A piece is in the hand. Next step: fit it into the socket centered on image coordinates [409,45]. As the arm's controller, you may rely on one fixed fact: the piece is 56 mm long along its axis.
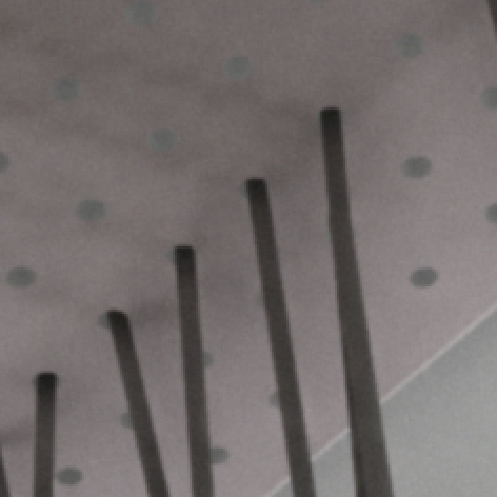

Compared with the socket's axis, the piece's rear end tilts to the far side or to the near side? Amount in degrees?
Near side, 3.5°
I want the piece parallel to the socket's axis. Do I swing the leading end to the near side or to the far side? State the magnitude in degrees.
Near side, 3.5°
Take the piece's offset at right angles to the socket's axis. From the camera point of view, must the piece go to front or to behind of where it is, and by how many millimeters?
To behind, 2 mm
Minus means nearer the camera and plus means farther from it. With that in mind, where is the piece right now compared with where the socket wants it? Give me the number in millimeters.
-2 mm
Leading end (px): (338, 211)
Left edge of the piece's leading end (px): (326, 213)
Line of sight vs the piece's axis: 43.2°
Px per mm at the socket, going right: 12.4
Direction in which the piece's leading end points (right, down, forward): [-0.15, -0.65, 0.75]
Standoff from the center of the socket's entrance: 1.9 cm
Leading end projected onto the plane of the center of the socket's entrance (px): (314, 44)
